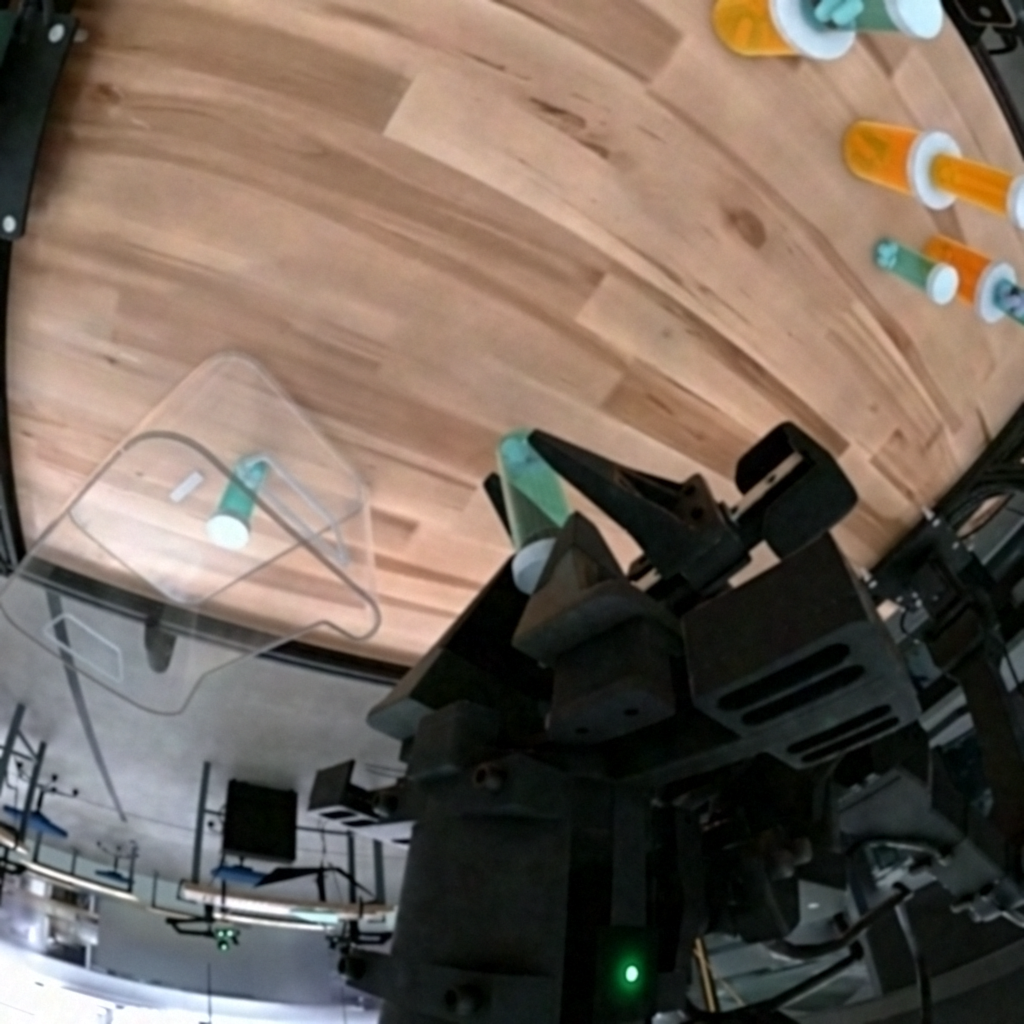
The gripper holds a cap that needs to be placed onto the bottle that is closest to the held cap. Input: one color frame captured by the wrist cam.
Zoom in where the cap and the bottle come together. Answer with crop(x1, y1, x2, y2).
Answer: crop(490, 470, 620, 600)
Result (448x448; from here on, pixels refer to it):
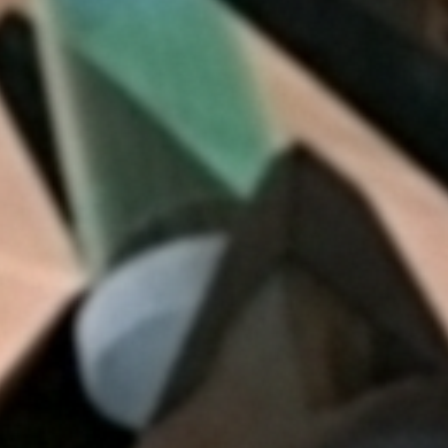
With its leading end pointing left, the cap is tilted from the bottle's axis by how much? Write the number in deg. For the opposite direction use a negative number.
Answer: -4
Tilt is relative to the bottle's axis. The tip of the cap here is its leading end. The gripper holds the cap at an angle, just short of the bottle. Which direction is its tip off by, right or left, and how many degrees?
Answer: Right, 4 degrees
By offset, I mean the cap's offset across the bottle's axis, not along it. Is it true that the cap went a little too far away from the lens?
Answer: Yes
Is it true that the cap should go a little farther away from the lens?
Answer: No
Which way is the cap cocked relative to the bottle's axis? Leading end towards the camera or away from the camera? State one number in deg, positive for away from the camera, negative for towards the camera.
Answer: -8
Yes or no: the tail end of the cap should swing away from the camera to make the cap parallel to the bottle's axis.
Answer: no
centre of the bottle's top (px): (206, 276)
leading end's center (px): (211, 312)
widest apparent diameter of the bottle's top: 231 px
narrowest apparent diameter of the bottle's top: 154 px
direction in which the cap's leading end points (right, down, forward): [-0.11, -0.77, 0.63]
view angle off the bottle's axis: 48°
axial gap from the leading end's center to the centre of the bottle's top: 2.5 mm
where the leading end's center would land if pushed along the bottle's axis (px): (206, 294)
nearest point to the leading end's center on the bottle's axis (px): (211, 295)
